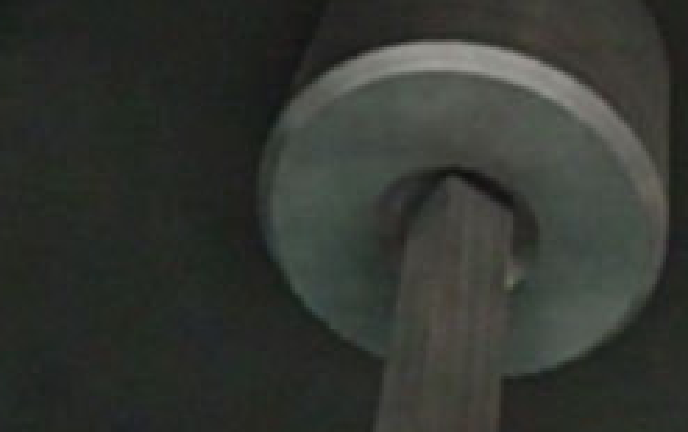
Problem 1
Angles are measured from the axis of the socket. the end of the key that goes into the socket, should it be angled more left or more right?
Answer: right
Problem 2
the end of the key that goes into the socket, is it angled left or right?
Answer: left
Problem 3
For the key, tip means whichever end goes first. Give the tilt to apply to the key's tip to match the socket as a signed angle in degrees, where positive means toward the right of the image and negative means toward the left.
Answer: +3°
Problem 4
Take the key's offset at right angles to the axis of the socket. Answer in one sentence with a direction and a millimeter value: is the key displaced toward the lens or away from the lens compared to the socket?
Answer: It is displaced 4.3 mm toward the lens.
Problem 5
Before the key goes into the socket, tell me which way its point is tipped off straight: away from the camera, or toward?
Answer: Away
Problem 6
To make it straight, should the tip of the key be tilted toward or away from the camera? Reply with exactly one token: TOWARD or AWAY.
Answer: TOWARD
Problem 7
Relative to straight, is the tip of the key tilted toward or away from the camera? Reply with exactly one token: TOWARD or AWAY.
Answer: AWAY
